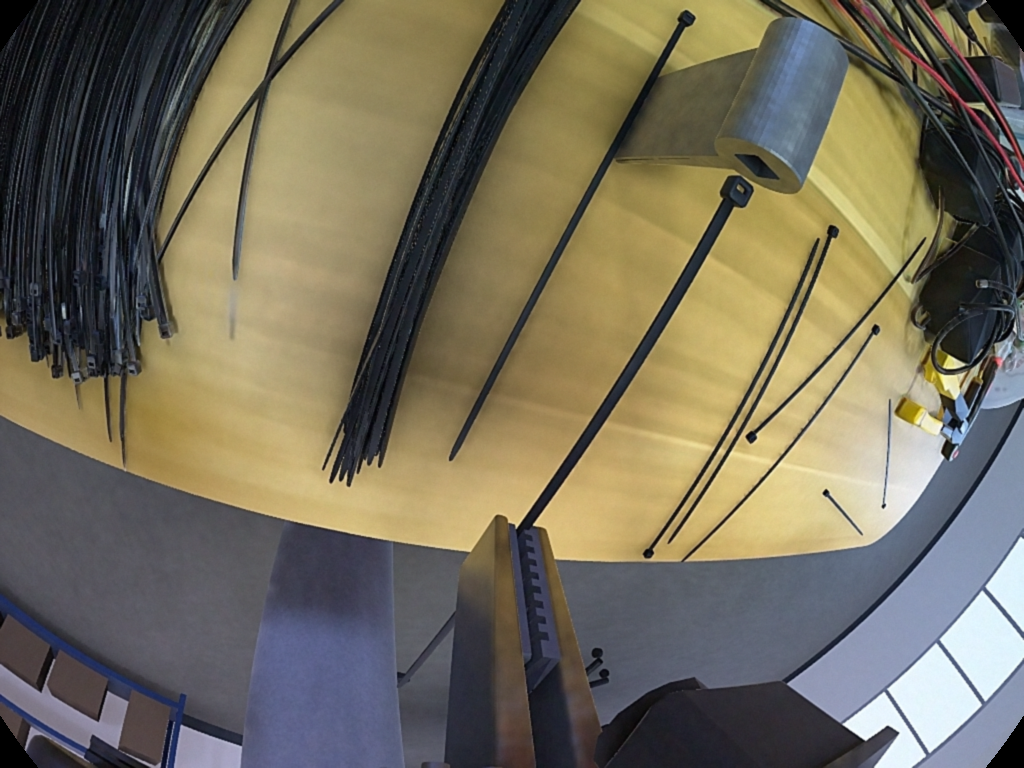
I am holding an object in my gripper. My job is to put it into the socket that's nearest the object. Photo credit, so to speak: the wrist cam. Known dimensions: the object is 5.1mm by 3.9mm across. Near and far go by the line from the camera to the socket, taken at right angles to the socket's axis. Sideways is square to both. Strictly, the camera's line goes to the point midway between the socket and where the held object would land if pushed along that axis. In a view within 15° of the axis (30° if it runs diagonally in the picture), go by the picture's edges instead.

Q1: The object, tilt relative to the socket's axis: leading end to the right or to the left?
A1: right

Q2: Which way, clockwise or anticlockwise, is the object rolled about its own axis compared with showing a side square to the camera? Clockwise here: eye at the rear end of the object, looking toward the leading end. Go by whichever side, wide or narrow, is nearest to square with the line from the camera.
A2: clockwise

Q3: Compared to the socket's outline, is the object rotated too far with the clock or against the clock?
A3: against

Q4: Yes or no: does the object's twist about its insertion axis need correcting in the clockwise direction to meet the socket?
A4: Yes

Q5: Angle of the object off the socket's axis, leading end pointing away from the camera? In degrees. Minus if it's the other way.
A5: 0

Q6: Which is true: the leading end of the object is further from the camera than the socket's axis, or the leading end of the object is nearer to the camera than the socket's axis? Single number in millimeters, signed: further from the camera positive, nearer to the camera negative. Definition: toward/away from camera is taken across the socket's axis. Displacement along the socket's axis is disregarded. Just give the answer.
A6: -4

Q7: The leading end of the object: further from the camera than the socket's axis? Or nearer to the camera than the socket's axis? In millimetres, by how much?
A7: nearer, 4 mm
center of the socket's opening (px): (757, 166)
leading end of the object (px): (742, 180)
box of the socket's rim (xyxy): [732, 153, 781, 180]
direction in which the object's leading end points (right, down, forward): [0.46, -0.82, -0.34]
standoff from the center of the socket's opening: 6 mm
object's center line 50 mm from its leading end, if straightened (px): (626, 392)
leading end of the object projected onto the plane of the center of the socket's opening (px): (753, 156)
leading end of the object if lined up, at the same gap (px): (746, 189)
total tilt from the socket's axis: 2°
